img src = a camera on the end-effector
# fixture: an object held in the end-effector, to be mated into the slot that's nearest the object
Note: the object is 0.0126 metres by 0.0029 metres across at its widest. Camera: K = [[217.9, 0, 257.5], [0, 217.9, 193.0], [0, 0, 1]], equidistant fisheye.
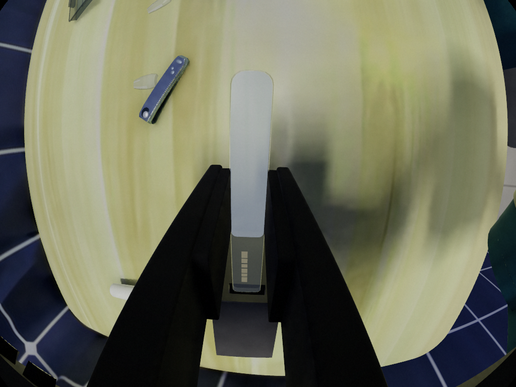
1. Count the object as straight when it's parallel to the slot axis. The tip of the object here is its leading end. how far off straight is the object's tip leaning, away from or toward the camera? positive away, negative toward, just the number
+11°
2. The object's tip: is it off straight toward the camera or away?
Away, by 11°.
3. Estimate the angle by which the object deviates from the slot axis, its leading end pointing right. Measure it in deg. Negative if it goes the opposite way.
1
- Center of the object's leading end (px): (246, 290)
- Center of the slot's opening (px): (247, 289)
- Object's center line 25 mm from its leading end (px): (247, 249)
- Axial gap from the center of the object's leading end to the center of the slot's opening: 0.7 mm
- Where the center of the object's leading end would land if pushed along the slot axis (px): (246, 291)
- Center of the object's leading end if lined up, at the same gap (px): (247, 288)
